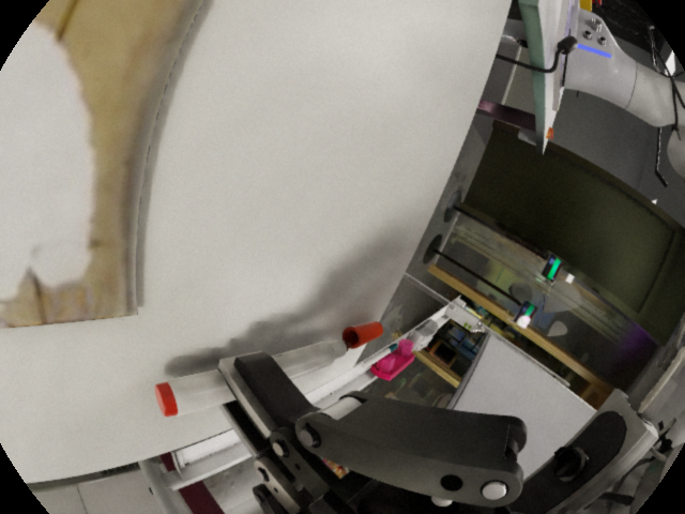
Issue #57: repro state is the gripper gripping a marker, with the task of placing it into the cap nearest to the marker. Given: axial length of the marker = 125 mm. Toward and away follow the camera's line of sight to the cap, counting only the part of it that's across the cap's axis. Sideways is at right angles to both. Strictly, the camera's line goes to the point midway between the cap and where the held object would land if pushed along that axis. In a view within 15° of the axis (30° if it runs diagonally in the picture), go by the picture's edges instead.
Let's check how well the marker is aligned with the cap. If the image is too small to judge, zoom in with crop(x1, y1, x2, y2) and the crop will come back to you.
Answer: crop(280, 280, 390, 390)
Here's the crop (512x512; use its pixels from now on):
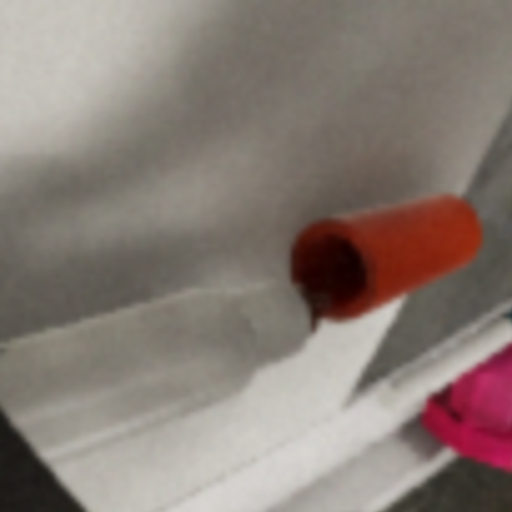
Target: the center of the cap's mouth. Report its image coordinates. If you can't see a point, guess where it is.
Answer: (331, 271)
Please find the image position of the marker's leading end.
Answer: (330, 299)
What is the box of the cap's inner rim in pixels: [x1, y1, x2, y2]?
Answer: [299, 233, 364, 309]
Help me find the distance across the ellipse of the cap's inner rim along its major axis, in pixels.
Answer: 78 px
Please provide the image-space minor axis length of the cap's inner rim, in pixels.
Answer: 63 px
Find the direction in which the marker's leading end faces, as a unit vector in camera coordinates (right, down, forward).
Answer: [0.59, 0.04, 0.80]
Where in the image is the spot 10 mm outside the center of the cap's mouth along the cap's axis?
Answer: (292, 284)
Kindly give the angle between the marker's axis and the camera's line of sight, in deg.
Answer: 38 deg
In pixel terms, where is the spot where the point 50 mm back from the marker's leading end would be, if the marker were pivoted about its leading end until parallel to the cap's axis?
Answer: (81, 384)
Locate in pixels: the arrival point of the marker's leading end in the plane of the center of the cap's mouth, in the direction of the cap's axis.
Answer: (361, 287)
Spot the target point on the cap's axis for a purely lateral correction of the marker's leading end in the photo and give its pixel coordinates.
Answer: (299, 282)
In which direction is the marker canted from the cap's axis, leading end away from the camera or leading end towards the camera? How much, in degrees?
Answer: Towards, 1 deg
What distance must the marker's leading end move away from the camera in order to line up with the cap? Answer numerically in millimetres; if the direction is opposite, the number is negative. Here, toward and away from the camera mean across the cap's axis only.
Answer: 4.3
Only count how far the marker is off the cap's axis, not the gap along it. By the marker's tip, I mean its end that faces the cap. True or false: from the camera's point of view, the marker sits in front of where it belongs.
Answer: True
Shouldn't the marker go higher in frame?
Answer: Yes
